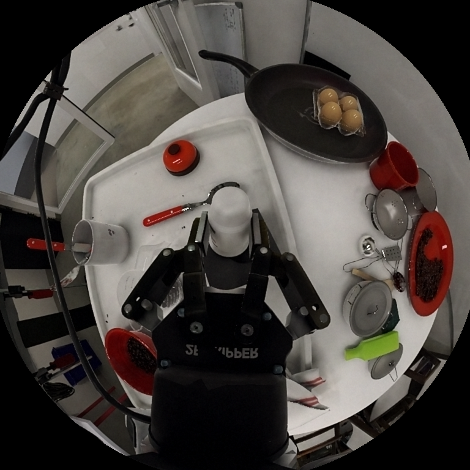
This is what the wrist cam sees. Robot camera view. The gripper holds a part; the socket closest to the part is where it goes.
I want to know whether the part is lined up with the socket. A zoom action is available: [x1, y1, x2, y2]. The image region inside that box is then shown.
[150, 180, 270, 300]
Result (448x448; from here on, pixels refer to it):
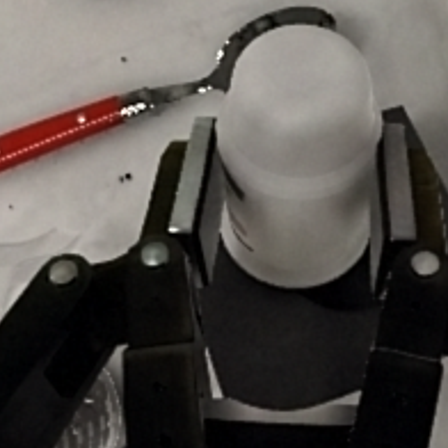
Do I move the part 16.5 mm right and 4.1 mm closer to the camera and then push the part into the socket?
Yes. It's already straight, so go ahead.
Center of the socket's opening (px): (349, 237)
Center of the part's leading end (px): (295, 215)
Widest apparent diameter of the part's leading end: 153 px
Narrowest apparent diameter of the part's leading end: 137 px
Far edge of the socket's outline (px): (354, 170)
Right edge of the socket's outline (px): (425, 245)
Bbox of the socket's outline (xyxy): [271, 170, 425, 310]
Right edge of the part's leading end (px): (372, 223)
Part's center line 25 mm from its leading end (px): (297, 173)
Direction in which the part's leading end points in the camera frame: [-0.05, 0.45, 0.89]
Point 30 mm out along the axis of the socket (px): (358, 190)
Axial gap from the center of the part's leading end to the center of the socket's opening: 2.5 mm
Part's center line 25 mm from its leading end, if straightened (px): (296, 174)
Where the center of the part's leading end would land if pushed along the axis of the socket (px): (295, 218)
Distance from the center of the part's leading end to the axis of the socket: 17.0 mm
